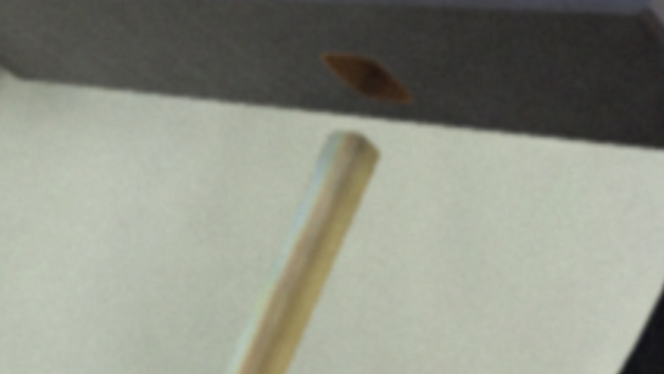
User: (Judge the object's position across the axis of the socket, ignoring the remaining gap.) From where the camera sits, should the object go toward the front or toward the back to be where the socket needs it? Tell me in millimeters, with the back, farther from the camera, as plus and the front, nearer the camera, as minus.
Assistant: -1.8 mm

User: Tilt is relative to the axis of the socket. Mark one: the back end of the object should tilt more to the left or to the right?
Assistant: left

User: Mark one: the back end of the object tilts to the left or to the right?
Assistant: right

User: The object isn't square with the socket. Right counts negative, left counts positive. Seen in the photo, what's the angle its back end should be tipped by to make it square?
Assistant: 3°

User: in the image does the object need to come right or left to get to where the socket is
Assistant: left

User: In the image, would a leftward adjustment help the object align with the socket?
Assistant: Yes

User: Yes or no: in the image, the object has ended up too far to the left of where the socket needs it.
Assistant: No
